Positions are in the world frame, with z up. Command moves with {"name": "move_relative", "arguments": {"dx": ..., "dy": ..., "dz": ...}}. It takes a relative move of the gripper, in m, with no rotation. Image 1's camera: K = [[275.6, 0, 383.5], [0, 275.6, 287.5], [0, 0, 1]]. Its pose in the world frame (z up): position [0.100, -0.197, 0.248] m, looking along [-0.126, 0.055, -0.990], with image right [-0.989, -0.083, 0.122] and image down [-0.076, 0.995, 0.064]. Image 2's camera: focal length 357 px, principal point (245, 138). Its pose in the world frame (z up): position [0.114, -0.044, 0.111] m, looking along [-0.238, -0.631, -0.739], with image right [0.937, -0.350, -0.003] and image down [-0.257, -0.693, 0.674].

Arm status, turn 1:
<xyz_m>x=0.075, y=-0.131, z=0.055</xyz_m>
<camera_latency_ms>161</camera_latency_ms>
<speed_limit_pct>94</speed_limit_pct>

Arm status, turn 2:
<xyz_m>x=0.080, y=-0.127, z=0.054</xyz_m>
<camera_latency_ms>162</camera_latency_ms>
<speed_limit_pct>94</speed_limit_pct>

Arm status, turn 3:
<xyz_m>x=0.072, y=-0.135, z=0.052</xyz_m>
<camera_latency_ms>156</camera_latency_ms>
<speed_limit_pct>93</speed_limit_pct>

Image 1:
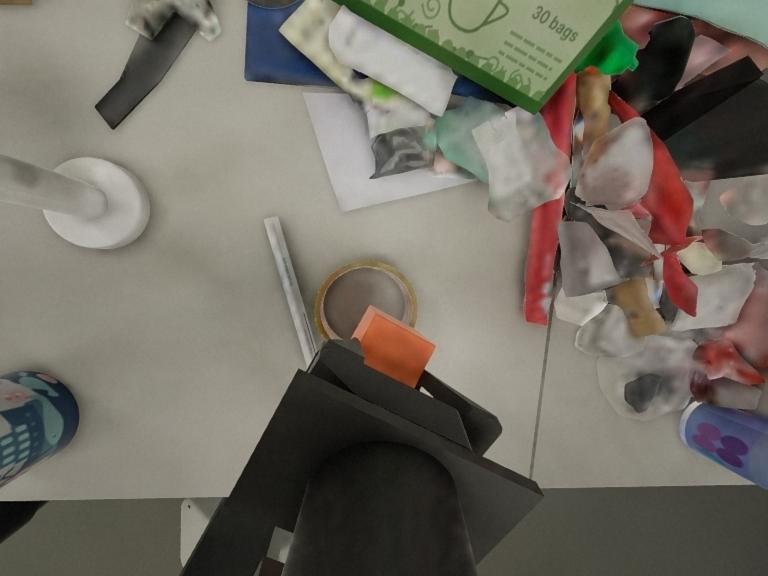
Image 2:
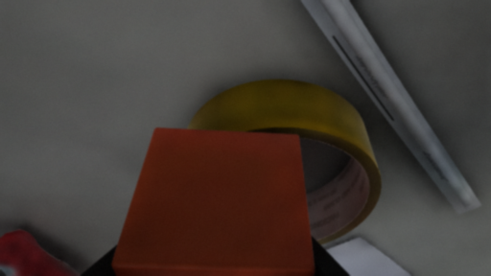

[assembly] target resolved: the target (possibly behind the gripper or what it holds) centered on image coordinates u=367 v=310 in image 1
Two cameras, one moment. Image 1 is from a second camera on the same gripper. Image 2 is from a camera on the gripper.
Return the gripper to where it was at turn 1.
{"name": "move_relative", "arguments": {"dx": 0.003, "dy": 0.004, "dz": 0.003}}

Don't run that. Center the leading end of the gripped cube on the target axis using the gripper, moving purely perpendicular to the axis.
{"name": "move_relative", "arguments": {"dx": 0.012, "dy": -0.027, "dz": 0.000}}

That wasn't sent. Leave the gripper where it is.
{"name": "move_relative", "arguments": {"dx": 0.000, "dy": 0.000, "dz": 0.000}}
